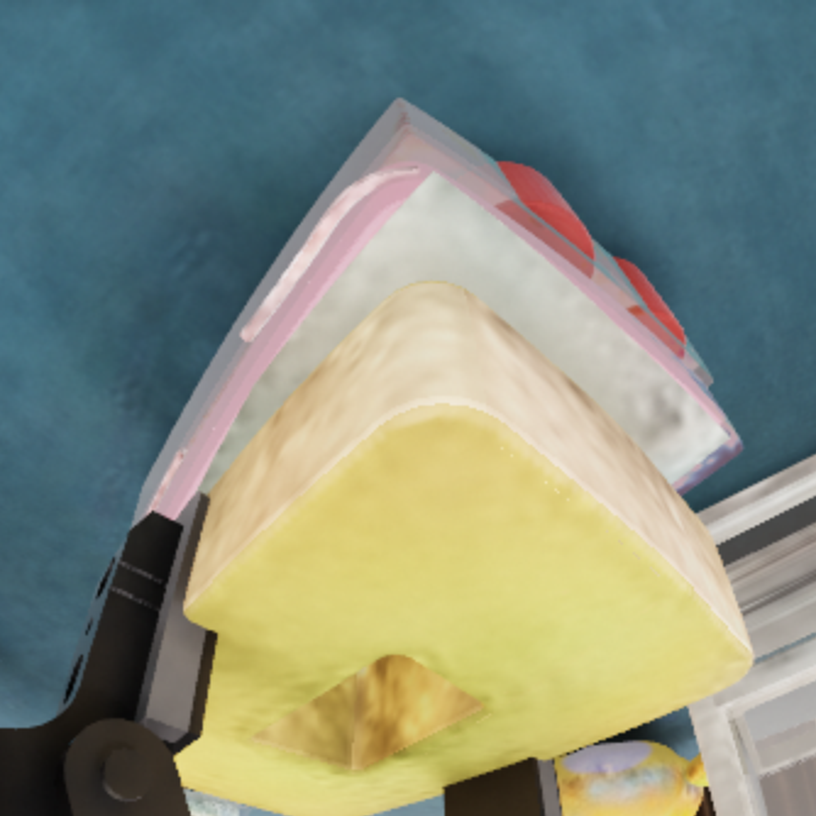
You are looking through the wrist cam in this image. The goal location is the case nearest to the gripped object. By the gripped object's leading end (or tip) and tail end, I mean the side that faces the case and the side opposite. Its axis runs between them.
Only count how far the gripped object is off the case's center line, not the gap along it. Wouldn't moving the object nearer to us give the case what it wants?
No

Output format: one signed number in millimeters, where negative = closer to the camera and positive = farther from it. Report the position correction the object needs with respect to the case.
3.3

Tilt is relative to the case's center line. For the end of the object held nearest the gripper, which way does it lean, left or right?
left

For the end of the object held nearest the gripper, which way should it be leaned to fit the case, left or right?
right

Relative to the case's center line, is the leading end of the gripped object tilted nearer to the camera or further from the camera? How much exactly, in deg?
Further, 1 degree

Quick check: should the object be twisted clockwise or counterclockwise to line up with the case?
counterclockwise

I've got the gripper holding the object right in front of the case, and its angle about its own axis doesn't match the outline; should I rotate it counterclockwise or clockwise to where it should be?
Rotate it 4° counterclockwise.
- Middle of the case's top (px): (383, 553)
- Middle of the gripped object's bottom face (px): (359, 604)
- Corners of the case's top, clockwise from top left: (423, 154), (749, 452), (367, 709), (106, 635)
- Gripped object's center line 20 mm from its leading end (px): (353, 705)
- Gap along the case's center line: 14.1 mm
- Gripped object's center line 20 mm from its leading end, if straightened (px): (363, 706)
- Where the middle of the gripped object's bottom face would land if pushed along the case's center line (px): (358, 543)
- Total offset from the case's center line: 5.9 mm
